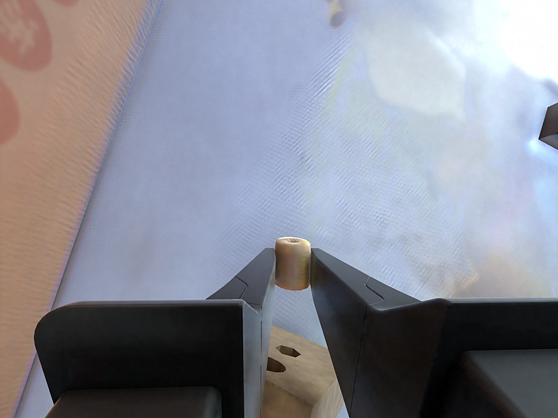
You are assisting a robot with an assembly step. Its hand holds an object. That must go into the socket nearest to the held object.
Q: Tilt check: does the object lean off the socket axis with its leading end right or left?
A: Right
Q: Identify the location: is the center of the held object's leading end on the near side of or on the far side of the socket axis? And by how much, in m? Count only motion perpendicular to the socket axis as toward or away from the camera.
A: 0.001 m to the far side
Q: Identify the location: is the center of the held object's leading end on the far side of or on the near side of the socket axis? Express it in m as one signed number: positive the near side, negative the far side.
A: -0.001
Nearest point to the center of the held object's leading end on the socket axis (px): x=285, y=281
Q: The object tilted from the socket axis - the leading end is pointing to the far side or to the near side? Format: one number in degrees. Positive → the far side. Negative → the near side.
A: 26
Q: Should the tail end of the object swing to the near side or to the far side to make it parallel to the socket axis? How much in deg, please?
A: 26 deg to the far side
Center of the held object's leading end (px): x=291, y=283
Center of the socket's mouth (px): x=265, y=362
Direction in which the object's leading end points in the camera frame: [-0.03, 0.97, 0.26]
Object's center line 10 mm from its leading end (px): x=291, y=262
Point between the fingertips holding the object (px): x=290, y=259
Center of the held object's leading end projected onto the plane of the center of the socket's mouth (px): x=271, y=363
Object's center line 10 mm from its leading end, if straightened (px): x=296, y=260
